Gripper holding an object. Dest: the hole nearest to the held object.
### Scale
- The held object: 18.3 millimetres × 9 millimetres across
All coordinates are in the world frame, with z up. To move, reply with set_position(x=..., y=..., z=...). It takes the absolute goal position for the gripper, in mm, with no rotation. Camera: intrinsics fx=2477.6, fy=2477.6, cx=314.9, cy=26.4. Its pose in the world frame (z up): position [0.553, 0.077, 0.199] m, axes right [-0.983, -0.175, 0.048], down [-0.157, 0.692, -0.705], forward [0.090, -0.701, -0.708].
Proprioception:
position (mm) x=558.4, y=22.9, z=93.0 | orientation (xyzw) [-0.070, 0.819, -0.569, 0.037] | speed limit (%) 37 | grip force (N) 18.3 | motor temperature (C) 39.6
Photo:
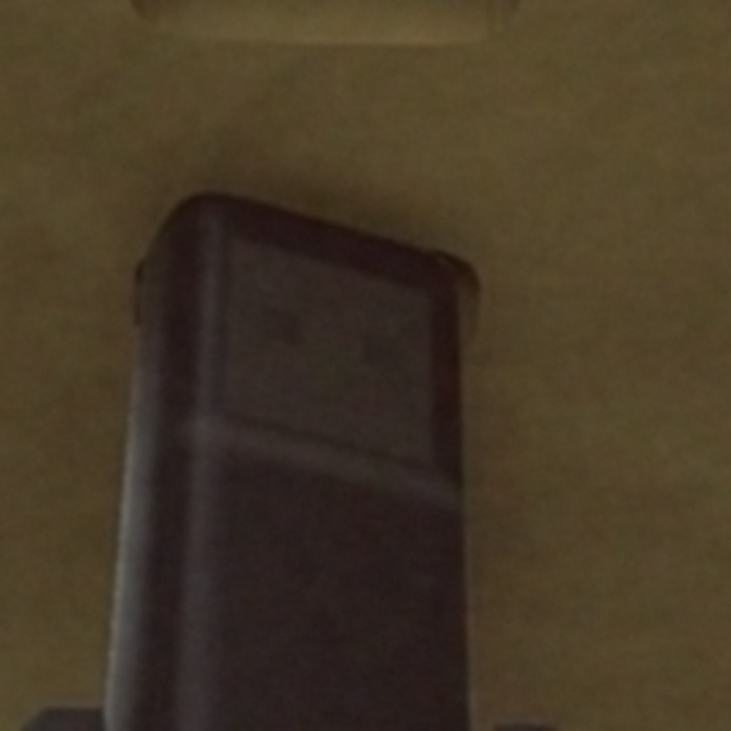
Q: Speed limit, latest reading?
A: 37%

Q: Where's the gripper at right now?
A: x=558.4, y=22.9, z=93.0
